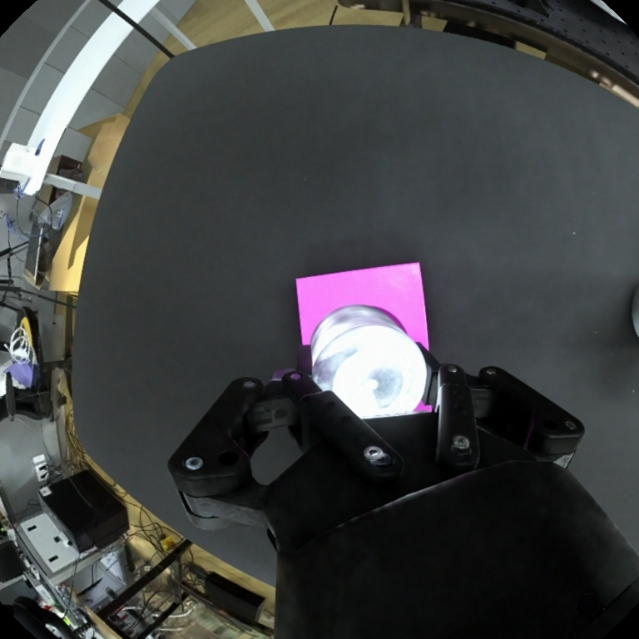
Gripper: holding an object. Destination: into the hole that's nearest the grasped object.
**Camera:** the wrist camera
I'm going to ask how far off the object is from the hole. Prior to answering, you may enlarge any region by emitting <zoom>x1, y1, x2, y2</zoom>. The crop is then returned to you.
<zoom>280, 270, 450, 440</zoom>
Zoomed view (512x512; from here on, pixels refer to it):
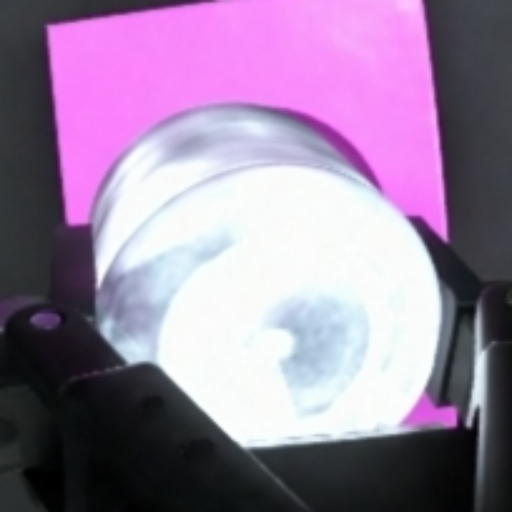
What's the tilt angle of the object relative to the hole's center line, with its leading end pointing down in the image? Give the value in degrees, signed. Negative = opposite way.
-13
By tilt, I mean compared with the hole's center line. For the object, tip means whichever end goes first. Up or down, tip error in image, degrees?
Up 13°
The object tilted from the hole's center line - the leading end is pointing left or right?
Left
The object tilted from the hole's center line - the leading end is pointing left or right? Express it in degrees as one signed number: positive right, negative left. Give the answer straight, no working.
-18
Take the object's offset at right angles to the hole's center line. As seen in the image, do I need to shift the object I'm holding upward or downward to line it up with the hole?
downward
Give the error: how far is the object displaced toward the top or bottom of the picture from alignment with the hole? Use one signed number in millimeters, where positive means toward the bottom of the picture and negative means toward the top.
-2 mm
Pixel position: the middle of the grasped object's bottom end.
[218, 248]
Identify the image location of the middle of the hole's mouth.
[252, 246]
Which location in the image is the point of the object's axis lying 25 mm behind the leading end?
[238, 295]
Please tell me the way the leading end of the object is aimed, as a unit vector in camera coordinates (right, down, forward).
[-0.04, -0.24, 0.97]
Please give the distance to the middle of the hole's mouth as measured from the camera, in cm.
20.8 cm
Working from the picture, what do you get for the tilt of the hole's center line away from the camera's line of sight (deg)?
11
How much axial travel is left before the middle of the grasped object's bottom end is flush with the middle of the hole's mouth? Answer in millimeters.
Unclear when looking along the axis: about 14 to 36 mm. A look from the side would help.
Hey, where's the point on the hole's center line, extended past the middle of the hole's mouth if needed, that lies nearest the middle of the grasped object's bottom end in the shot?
[238, 259]
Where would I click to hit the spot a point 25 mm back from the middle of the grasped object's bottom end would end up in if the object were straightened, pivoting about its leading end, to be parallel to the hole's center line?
[194, 266]
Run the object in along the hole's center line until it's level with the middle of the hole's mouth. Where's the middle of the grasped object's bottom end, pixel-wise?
[234, 236]
